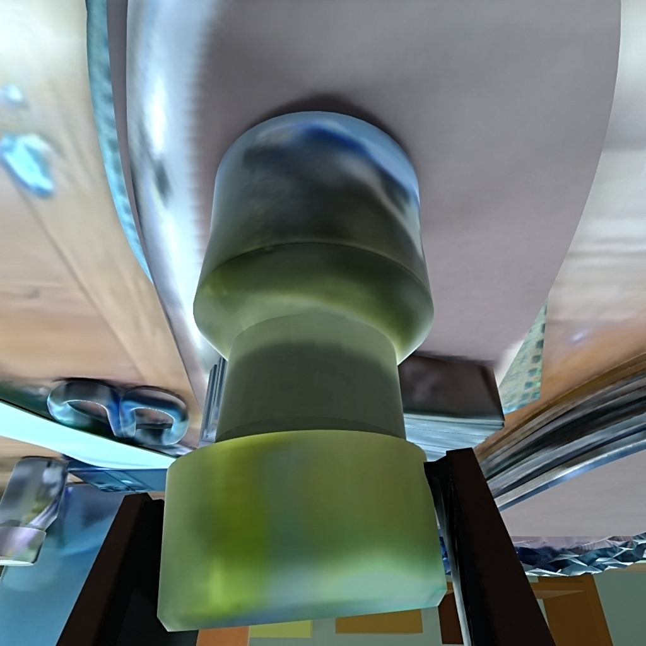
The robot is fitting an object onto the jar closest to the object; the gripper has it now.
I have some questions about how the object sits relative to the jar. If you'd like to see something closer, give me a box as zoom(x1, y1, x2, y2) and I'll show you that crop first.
zoom(90, 266, 470, 646)
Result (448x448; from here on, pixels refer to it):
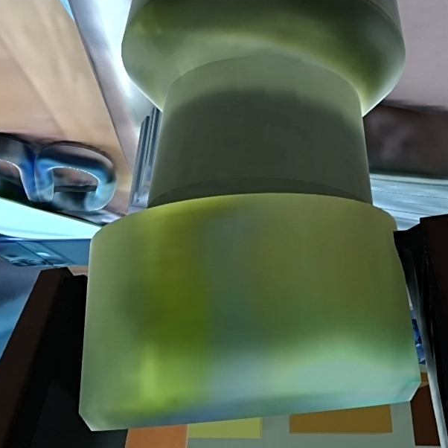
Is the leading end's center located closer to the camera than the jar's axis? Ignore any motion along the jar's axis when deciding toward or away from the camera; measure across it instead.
Yes
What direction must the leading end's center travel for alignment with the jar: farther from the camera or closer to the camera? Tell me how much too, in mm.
Farther, 4.9 mm
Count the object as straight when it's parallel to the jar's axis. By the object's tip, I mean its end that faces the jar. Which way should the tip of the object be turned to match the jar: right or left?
Right
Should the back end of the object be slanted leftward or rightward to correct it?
It should be slanted leftward.
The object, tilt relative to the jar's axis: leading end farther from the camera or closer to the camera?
Closer
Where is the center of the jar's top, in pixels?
(260, 221)
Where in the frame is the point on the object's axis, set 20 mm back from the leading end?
(255, 390)
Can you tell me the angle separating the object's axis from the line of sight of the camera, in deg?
76.2°
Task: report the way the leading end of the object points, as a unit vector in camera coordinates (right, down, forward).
[-0.08, -0.85, 0.52]
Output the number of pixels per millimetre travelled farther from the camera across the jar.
2.0
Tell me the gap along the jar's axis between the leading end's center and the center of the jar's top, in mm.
5.2 mm
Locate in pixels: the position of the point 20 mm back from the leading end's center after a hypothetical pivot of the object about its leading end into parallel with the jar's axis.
(243, 390)
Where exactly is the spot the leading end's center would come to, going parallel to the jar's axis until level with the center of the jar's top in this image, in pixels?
(249, 211)
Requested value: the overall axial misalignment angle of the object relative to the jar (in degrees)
5.7°
